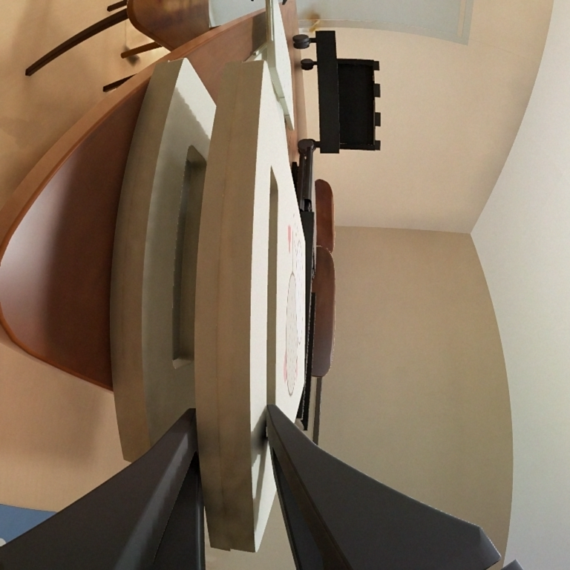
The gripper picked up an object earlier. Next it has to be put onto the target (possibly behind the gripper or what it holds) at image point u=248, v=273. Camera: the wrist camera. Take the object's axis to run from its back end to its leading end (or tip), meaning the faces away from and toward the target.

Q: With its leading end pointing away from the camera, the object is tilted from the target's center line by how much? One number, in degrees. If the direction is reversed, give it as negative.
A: -1
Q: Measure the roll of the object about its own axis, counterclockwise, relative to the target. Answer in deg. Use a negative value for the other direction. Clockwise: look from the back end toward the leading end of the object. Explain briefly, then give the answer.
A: Across its leading end, its midline runs from (273, 421) to (276, 197)
Matched to the target, that would run from (274, 418) to (274, 194)
So it's rolled about 4° clockwise
Final answer: -4
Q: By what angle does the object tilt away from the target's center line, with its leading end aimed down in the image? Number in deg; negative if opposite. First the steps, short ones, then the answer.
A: Leading end at (274, 308)
10 mm back along its center line: (287, 308)
If it were straight, that would be at (287, 308)
The difference has a component of 0.4 px up in the image
At about 1.36 px/mm, that's 0.4 / 1.36 = 0.3 mm
Its back end leans asin(0.3 / 10) = 2° that way, so its leading end points down in the image
Final answer: 2
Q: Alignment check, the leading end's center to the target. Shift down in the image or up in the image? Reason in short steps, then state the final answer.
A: Leading end at (274, 308), target at (248, 273)
Gap along the axis ≈ 23.5 mm
Pushed straight on, it lands at (243, 307)
Its miss has a component of 34.2 px down in the image
Scale that way ≈ 1.29 px/mm
Offset = 34.2 / 1.29 = 26.5 mm
Final answer: Up
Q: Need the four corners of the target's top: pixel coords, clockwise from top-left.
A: (185, 53), (279, 214), (274, 350), (155, 473)
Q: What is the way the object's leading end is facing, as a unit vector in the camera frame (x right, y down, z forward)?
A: [-0.99, 0.00, 0.12]
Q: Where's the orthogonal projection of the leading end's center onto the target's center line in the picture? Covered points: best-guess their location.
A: (277, 273)
